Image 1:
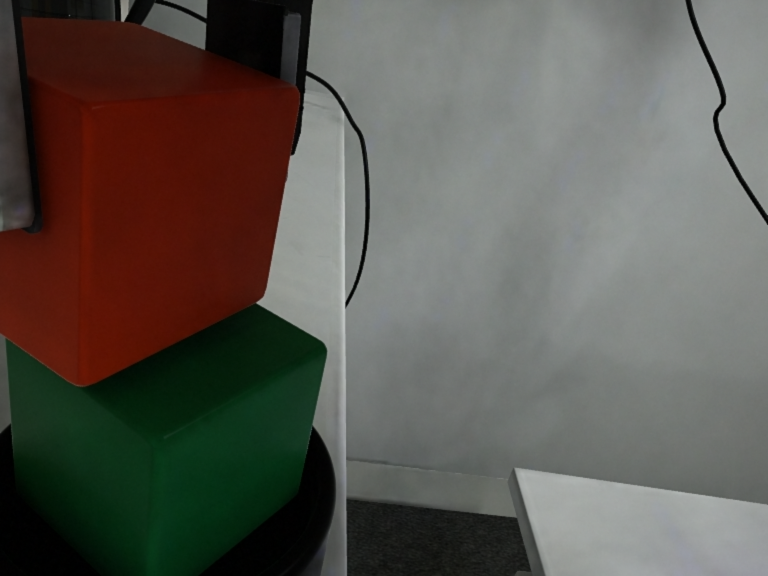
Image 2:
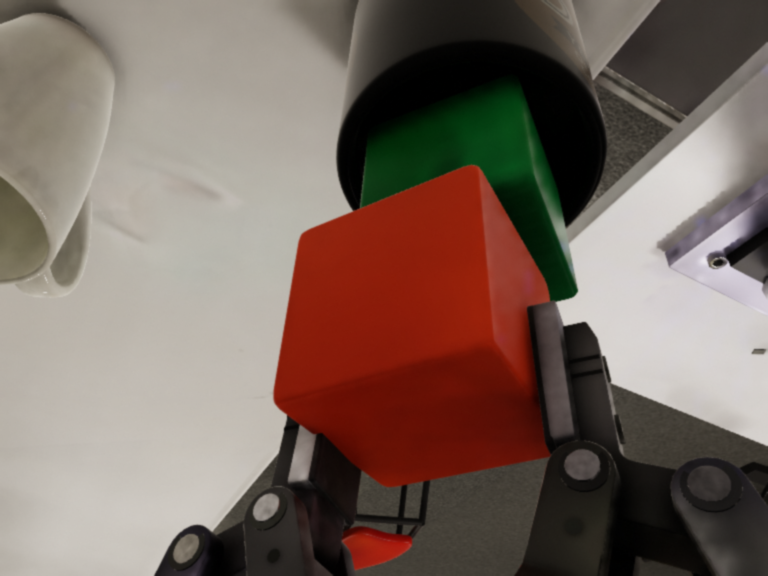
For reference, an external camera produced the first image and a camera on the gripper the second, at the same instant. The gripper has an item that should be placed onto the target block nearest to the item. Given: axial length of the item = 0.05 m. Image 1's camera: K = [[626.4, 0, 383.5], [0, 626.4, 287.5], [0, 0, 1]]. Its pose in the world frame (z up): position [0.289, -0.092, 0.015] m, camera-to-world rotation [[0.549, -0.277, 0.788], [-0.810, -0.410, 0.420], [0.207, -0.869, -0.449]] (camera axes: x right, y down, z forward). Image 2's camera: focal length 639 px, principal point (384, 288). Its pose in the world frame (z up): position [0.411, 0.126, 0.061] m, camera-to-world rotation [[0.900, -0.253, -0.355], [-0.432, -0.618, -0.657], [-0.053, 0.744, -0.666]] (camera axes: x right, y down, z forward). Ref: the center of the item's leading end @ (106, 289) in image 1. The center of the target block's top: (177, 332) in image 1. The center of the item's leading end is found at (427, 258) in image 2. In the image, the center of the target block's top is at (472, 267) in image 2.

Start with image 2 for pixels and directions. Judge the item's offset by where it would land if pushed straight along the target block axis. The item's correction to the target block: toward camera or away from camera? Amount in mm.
Away from camera, 10.9 mm.
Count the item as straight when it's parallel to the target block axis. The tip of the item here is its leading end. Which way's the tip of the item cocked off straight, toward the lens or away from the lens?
Toward
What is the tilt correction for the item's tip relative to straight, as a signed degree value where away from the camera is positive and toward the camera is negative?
+2°
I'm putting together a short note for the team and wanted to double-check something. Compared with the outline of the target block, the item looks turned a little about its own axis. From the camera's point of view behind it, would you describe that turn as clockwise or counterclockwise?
Counterclockwise
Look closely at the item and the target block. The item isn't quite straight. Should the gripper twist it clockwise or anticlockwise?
clockwise
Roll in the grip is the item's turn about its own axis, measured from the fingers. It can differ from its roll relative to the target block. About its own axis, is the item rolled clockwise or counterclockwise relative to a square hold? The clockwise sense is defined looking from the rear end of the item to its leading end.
Counterclockwise
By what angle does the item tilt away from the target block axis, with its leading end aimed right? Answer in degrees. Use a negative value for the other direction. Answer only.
-1
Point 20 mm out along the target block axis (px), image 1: (183, 252)
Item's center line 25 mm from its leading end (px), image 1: (109, 181)
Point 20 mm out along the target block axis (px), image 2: (475, 322)
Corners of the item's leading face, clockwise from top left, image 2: (298, 231), (476, 159), (548, 283), (391, 331)
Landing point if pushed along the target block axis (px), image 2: (427, 240)
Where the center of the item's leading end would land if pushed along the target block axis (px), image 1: (105, 315)
